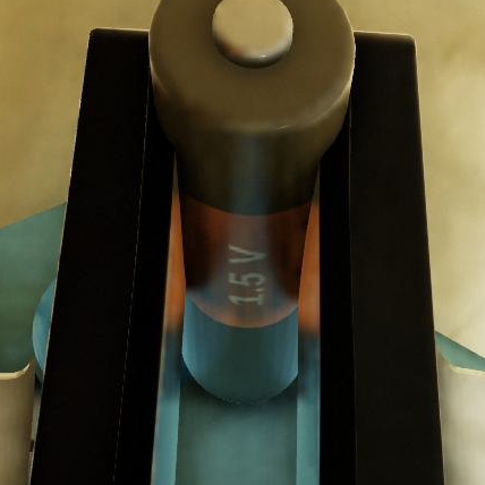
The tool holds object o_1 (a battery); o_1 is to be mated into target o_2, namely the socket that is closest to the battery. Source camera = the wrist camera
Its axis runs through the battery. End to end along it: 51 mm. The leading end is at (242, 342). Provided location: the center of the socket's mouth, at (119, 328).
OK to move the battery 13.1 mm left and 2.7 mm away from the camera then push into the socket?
Not yet. Tilt the battery's back end 6° away from the camera, pivoting on its leading end. Then make that move, and push it straight in.
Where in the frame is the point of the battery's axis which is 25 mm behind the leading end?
(253, 234)
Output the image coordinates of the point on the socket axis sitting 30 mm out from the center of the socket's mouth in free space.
(93, 158)
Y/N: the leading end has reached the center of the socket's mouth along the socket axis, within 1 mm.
Yes
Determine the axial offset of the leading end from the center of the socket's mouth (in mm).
0.5
